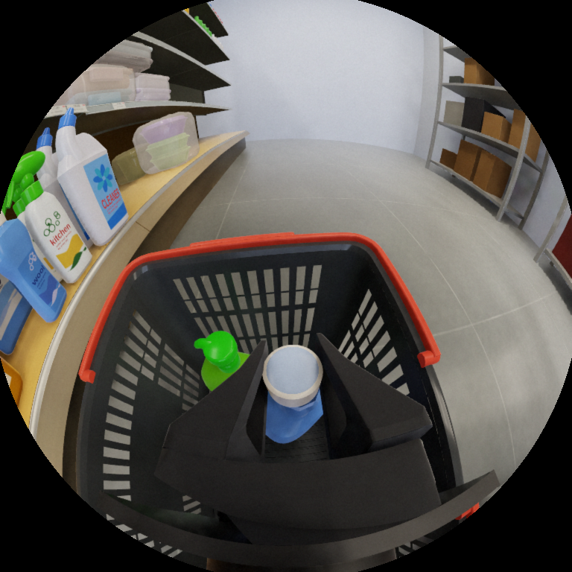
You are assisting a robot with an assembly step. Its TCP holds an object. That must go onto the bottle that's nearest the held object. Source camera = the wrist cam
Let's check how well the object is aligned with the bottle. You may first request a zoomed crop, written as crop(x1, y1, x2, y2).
crop(250, 330, 350, 430)
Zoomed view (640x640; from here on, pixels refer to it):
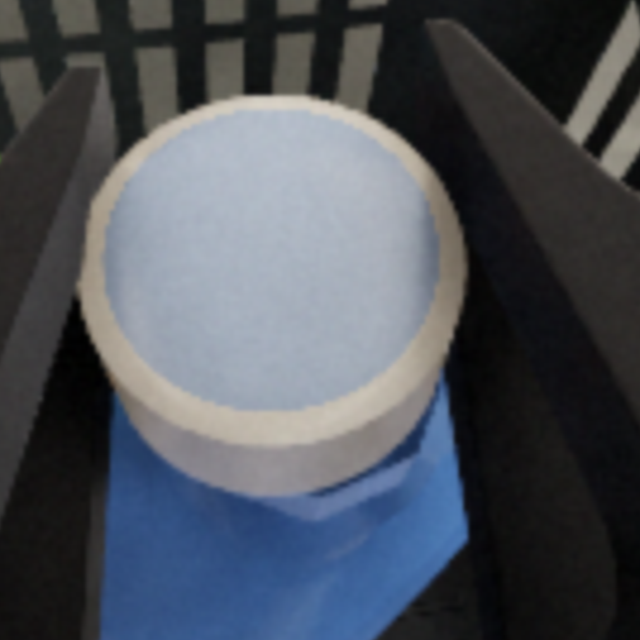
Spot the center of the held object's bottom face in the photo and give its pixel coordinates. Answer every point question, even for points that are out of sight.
(275, 340)
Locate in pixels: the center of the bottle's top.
(316, 368)
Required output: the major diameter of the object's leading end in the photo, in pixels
331 px
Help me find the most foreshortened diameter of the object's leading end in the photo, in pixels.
301 px
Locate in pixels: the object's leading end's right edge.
(441, 333)
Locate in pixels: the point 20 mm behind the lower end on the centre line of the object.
(271, 260)
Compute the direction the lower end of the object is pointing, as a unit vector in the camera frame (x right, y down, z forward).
[0.05, 0.71, 0.70]
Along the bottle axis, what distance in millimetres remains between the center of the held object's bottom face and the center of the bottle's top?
Hard to tell when looking along the axis: probably 0 to 6 mm. A look from the side would help.
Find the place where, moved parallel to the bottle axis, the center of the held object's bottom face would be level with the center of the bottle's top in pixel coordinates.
(275, 348)
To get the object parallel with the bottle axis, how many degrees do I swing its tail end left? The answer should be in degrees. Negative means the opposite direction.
-1
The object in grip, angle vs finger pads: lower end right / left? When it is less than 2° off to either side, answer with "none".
none
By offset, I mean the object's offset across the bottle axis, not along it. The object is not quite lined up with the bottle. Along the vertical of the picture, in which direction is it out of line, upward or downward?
Upward
